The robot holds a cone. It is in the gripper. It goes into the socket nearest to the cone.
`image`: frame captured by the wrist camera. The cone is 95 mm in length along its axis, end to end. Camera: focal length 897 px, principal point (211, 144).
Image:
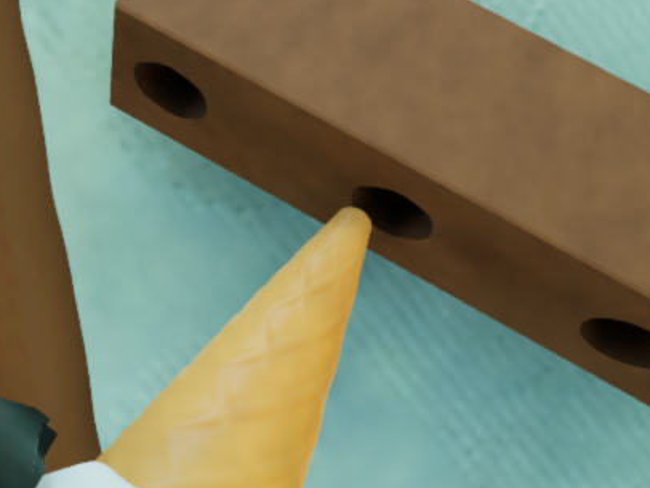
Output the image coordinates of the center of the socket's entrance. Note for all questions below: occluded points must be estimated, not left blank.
(391, 213)
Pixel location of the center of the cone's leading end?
(360, 211)
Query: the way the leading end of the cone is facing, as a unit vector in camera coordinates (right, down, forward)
[0.52, -0.78, 0.36]
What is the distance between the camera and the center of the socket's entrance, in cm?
14.7 cm
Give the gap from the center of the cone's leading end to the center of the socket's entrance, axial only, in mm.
4
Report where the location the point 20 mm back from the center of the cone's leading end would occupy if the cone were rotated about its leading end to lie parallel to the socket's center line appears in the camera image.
(304, 319)
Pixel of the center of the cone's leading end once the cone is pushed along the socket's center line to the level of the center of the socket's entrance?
(369, 193)
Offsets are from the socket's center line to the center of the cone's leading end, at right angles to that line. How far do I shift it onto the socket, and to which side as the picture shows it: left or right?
4 mm to the right
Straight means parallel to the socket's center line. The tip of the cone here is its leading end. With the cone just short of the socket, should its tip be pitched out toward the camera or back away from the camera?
Back away from the camera
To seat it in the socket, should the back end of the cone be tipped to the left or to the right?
right
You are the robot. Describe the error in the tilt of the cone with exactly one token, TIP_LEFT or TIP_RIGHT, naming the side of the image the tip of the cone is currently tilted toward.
TIP_RIGHT
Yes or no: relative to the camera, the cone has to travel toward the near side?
No
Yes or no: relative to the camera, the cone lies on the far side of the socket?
No
